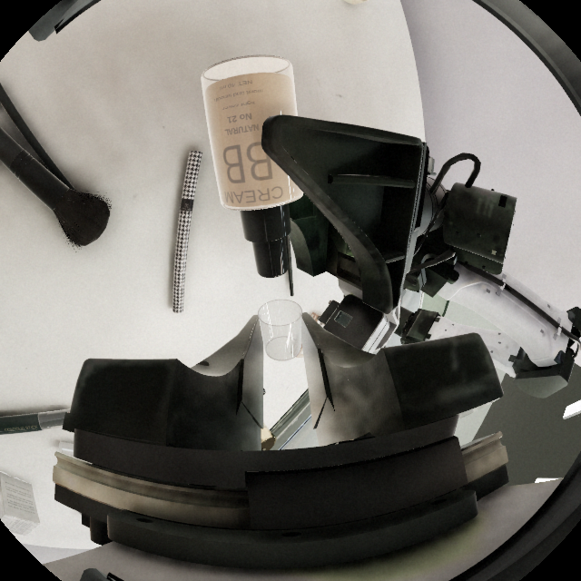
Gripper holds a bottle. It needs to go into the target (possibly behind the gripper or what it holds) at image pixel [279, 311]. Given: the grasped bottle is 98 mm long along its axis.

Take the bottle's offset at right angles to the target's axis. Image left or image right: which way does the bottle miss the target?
Image left
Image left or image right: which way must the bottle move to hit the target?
Image right
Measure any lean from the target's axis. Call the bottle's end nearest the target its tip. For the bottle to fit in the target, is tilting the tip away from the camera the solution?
No
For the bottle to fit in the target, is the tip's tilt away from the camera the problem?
Yes
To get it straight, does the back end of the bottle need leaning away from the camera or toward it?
Away from the camera
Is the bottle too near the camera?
No
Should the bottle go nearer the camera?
Yes
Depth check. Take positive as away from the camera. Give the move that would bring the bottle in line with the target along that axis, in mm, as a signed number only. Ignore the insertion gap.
-13.0
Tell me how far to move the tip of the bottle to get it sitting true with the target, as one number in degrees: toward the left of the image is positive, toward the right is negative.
3°
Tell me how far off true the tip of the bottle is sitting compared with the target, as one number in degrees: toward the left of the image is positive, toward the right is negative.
-3°
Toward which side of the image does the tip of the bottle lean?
Right
